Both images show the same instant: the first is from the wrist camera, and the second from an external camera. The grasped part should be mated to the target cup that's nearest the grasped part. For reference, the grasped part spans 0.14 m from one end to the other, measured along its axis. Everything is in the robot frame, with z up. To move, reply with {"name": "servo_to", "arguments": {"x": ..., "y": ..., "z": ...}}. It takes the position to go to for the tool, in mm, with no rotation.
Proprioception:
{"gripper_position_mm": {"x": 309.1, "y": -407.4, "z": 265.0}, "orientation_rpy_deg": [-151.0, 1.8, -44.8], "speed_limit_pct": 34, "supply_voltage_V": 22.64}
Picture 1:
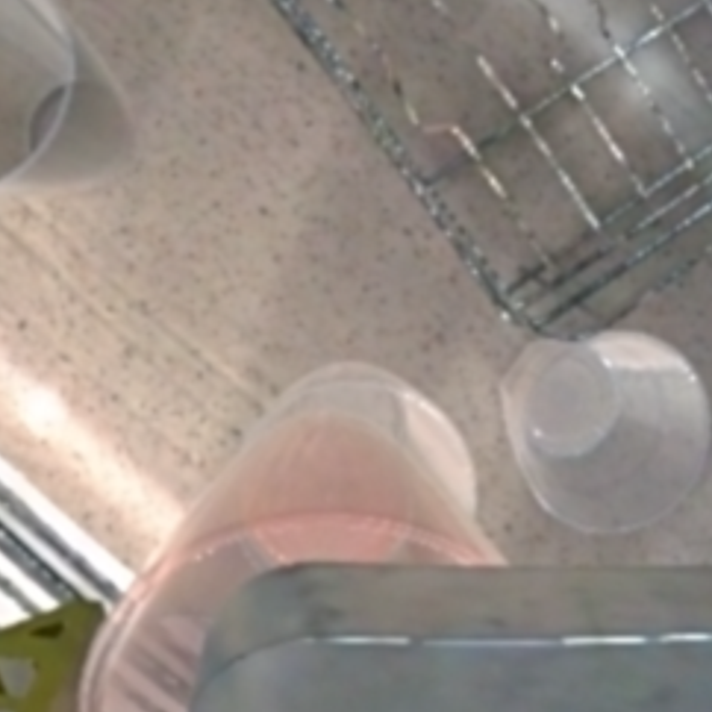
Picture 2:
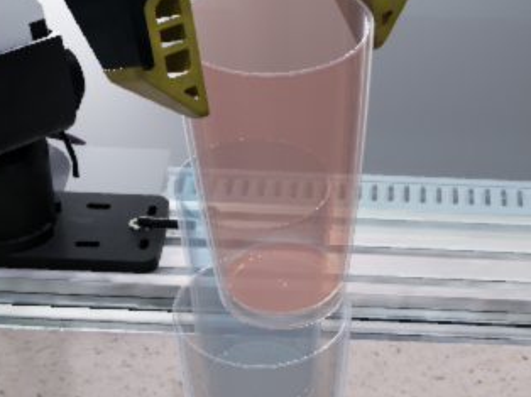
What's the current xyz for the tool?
{"x": 309.1, "y": -407.4, "z": 265.0}
